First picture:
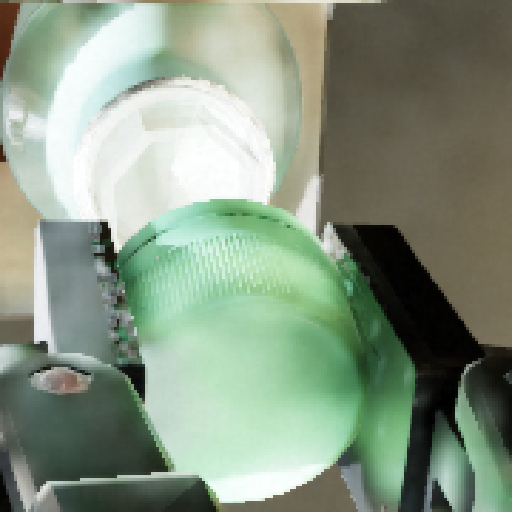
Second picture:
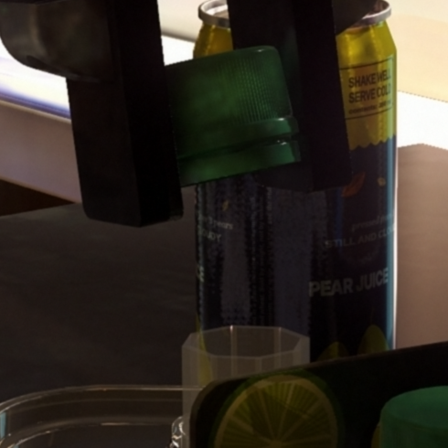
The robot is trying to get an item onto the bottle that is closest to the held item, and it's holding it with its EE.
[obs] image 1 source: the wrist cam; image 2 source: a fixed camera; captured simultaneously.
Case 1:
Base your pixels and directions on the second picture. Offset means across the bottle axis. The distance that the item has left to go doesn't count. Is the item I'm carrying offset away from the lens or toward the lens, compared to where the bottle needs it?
It's offset away from the lens.

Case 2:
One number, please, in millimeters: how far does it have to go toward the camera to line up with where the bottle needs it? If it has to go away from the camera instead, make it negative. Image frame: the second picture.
+2.4 mm

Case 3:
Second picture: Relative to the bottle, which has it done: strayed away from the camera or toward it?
away

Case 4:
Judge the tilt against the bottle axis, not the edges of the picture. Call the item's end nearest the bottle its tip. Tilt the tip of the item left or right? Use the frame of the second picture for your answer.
Left

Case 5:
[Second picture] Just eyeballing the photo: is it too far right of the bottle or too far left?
It's too far left.

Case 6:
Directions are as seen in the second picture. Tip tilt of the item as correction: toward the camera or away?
As correction, the tip should be tilted 14° away from the camera.

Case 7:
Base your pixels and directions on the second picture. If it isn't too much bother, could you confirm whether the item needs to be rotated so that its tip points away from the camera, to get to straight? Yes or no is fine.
Yes
